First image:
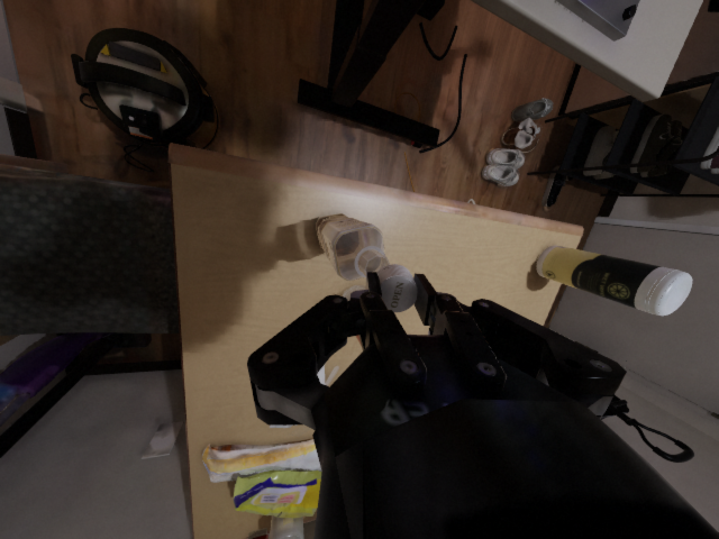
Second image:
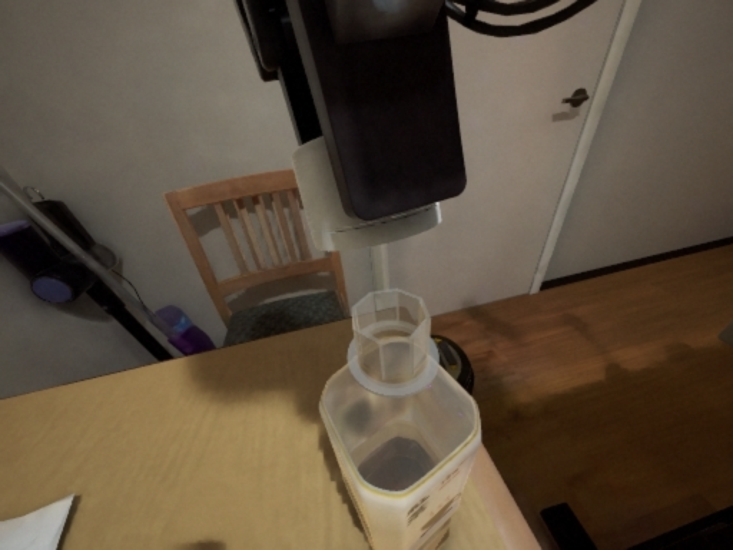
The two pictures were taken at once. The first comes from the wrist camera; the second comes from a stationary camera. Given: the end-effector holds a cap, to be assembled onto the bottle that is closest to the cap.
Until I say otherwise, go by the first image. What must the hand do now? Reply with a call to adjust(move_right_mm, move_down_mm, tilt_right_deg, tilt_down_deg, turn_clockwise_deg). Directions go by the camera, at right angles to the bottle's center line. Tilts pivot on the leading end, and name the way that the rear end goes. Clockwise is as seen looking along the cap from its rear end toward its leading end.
adjust(-1.3, -2.6, 17, -2, 0)

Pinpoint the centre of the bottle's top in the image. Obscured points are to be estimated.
[377, 268]

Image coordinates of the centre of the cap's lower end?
[393, 282]

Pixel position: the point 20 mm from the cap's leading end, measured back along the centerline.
[397, 294]

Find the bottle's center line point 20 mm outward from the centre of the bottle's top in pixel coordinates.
[386, 275]

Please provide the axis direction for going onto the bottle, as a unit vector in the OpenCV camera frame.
[-0.29, -0.31, 0.91]

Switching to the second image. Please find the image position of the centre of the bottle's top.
[389, 312]

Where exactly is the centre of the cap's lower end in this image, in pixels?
[376, 232]

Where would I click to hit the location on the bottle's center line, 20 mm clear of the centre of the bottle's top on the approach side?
[386, 259]

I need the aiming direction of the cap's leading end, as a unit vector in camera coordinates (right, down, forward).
[0.23, 0.92, 0.32]

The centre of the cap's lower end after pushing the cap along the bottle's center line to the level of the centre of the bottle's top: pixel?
[383, 318]

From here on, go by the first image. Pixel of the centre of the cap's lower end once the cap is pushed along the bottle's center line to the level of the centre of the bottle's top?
[379, 271]

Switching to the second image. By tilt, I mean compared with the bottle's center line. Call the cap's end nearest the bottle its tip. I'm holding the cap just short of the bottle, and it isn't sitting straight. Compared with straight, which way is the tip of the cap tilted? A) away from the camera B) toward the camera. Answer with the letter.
B

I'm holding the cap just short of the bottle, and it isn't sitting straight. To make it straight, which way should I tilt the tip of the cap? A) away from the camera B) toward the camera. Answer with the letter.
A

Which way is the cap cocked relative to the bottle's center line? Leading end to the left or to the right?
right

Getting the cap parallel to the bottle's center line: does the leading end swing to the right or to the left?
left
